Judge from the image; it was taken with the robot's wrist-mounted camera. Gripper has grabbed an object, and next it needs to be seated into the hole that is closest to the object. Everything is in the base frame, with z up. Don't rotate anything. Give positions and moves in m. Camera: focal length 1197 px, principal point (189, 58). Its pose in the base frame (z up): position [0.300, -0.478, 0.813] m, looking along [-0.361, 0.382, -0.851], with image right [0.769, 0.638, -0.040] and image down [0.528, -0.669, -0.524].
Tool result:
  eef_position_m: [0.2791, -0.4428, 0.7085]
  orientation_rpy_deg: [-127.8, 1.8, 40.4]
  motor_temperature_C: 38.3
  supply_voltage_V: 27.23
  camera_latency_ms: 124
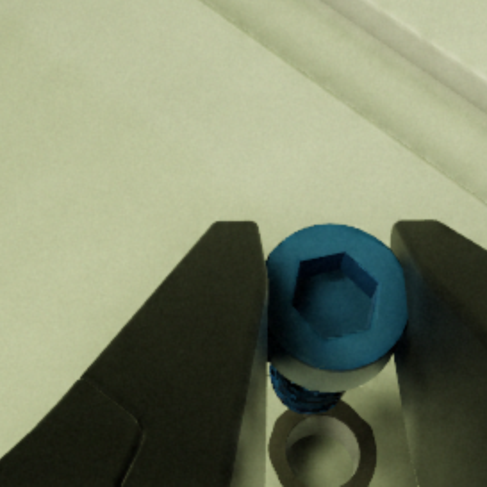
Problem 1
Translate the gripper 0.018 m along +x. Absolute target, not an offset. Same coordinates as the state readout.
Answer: [0.2971, -0.4428, 0.7085]

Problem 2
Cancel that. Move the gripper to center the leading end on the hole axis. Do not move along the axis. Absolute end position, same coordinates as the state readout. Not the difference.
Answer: [0.2829, -0.4435, 0.7085]
